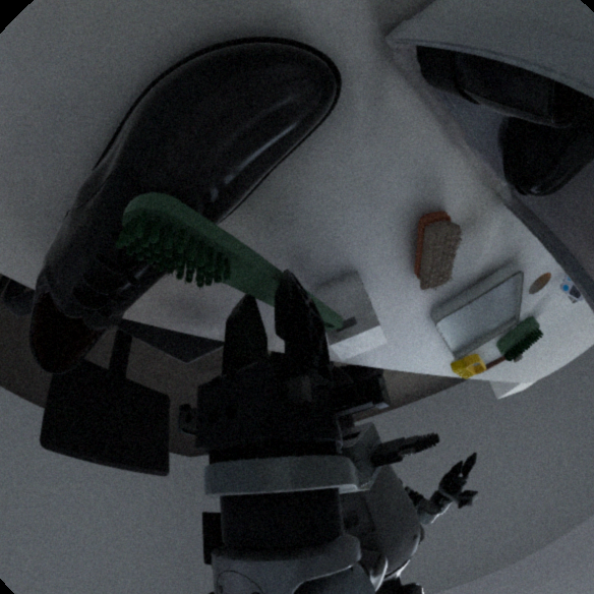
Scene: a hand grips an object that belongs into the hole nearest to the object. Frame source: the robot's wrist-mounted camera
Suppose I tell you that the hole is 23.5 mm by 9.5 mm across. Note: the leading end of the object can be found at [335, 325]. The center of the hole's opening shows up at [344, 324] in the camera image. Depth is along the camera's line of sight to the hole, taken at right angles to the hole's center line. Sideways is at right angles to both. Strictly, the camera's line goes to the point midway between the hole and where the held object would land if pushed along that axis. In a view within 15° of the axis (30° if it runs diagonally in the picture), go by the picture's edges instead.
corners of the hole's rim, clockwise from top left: [332, 325], [354, 316], [357, 324], [334, 333]
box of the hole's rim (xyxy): [332, 316, 357, 333]
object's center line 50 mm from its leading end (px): [309, 310]
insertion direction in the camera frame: [0.41, 0.51, 0.75]
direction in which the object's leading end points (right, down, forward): [0.49, 0.29, 0.82]
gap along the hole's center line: 10.3 mm
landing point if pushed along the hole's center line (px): [339, 330]
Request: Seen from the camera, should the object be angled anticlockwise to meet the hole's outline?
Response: Yes
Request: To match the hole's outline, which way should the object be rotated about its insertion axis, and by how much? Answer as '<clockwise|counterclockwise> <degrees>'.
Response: counterclockwise 17
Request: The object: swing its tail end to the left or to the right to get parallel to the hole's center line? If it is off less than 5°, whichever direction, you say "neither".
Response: right
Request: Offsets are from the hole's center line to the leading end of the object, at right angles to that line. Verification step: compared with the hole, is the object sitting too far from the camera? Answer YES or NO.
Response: NO
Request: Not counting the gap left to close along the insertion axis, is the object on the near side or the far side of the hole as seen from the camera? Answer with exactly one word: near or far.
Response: near
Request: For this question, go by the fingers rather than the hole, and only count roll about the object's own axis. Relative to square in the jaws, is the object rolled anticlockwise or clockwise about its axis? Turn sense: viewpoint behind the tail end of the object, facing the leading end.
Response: clockwise
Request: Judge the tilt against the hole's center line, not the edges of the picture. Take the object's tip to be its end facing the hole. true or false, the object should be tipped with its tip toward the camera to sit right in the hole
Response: true
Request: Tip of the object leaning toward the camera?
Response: No
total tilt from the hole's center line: 14°
